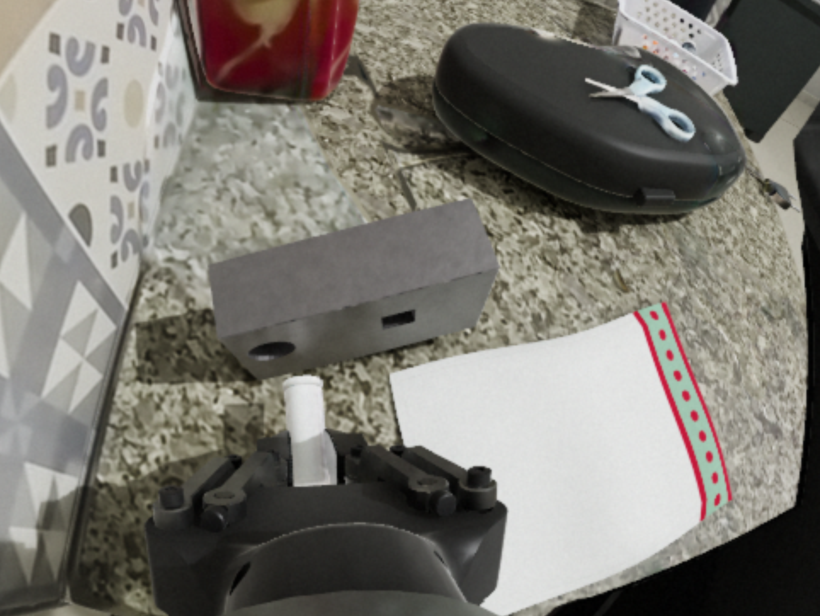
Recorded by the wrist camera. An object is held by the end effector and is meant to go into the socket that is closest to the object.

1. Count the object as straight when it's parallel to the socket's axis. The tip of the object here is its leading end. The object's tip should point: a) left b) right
a
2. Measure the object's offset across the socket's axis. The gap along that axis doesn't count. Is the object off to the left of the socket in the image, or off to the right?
It's off to the right.
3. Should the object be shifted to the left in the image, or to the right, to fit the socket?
It should be shifted to the left.
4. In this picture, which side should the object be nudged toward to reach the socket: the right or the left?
It should be nudged toward the left.
